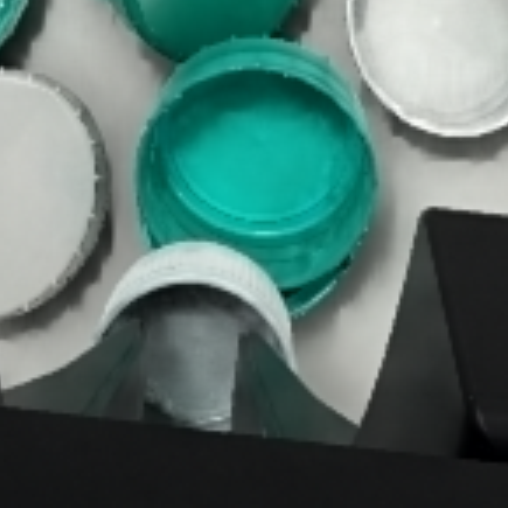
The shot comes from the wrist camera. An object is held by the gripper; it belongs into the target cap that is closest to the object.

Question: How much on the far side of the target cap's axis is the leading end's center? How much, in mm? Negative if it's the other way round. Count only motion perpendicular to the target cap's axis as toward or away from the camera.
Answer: 2.4

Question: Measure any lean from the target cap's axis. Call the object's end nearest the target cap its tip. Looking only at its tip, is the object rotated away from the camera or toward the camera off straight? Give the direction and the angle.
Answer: Away from the camera, 8°

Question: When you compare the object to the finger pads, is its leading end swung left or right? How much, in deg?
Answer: Right, 2°
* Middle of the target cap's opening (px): [254, 181]
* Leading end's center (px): [197, 328]
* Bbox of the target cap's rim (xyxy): [140, 71, 371, 289]
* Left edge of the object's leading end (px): [105, 314]
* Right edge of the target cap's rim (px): [372, 199]
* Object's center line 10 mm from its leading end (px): [189, 385]
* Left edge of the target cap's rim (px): [138, 164]
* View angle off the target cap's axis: 38°
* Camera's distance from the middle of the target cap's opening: 19.1 cm
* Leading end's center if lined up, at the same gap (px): [241, 320]
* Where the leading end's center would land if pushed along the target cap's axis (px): [218, 189]
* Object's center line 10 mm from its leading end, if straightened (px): [188, 394]
